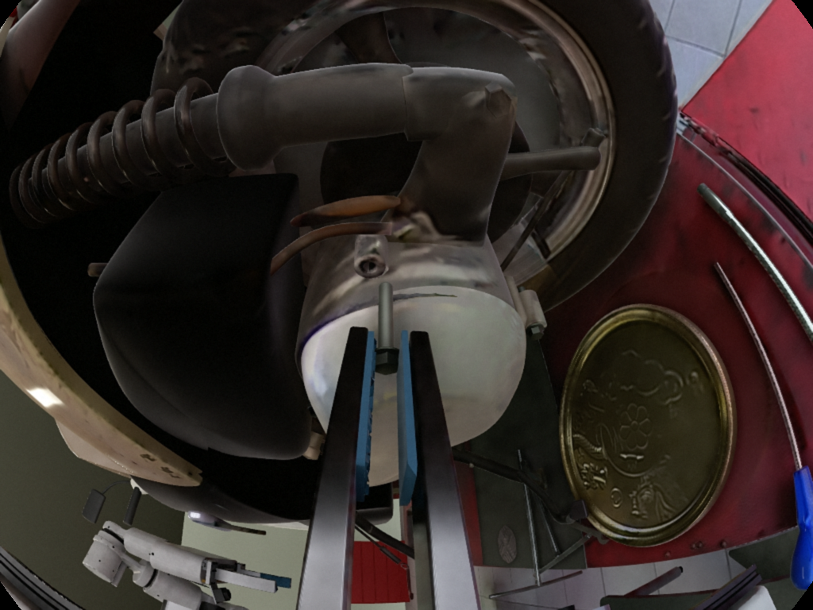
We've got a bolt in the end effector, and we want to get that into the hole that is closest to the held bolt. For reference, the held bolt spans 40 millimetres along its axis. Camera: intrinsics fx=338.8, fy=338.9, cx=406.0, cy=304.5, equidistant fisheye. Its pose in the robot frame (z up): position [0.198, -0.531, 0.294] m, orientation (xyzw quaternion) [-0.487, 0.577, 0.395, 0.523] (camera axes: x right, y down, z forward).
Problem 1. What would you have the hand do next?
Move the bolt 7.1 mm to the left and 4.4 mm away from the viewer. Then slide it straight in.
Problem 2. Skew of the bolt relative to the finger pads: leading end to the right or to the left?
Left
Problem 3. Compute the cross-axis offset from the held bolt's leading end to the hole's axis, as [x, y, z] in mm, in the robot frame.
[-2.3, 4.3, 6.8]
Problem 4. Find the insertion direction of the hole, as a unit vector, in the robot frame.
[0.89, 0.46, 0.00]
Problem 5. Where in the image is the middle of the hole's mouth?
[369, 267]
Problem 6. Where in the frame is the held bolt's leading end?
[385, 286]
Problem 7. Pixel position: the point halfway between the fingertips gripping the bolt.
[387, 353]
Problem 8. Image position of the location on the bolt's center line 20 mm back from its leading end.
[385, 324]
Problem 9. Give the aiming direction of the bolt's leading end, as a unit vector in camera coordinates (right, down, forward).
[-0.04, -0.77, 0.64]
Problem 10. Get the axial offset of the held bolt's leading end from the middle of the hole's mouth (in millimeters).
15.6 mm
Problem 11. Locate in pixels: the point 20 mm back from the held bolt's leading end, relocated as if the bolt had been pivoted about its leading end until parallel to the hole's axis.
[386, 324]
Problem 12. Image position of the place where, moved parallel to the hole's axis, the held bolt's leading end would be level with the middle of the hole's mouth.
[385, 260]
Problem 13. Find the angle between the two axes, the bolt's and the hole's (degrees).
0°
